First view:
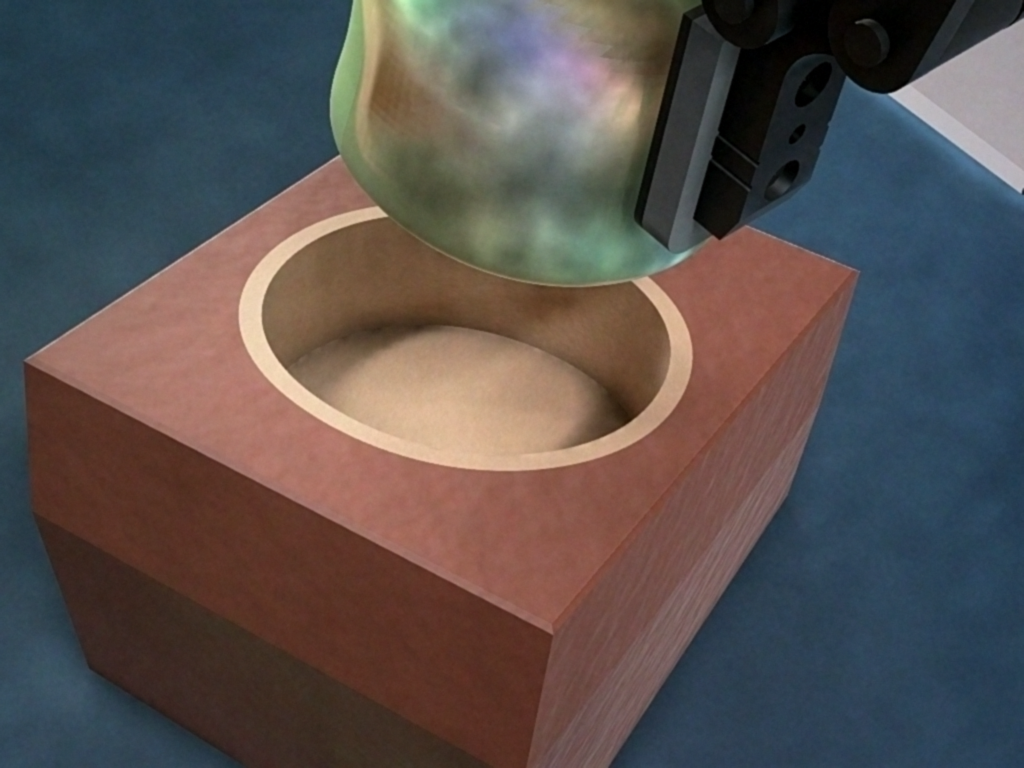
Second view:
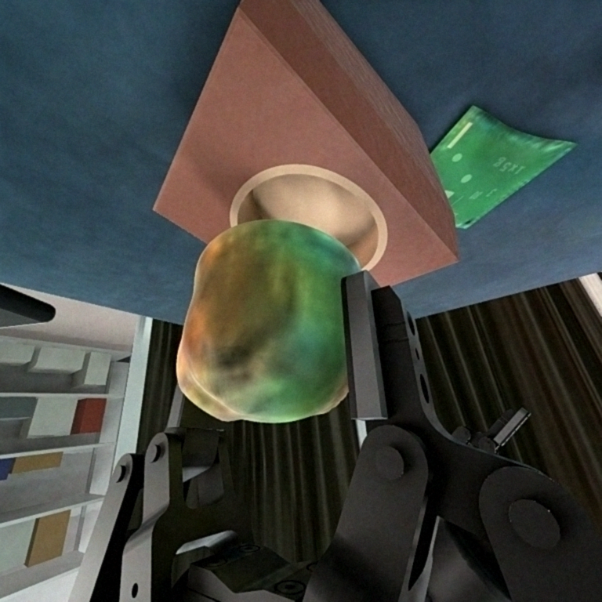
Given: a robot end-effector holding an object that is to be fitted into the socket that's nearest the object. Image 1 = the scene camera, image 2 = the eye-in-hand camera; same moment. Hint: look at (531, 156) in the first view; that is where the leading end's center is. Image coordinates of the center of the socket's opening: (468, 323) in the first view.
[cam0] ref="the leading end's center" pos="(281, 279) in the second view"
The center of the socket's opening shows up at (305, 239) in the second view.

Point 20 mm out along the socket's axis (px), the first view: (483, 217)
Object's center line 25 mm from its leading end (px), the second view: (273, 338)
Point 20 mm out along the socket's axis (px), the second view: (295, 274)
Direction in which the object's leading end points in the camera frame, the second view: [0.06, -0.83, 0.55]
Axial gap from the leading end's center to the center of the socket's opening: 0.0288 m
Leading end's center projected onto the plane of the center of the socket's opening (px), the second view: (297, 227)
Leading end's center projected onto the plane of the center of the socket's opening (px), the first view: (507, 310)
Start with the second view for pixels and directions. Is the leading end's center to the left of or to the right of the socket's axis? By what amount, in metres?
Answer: 0.0049 m left
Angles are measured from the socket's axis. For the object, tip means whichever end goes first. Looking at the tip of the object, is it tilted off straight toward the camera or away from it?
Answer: Away
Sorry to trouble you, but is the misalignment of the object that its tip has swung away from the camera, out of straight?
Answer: Yes
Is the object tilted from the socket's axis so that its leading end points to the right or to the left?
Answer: Left
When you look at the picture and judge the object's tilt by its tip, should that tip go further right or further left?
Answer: The tip should go further right.
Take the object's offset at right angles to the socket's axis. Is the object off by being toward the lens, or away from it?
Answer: Toward the lens, 6.1 mm.
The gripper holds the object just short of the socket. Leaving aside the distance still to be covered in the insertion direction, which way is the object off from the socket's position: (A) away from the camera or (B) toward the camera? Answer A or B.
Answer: B
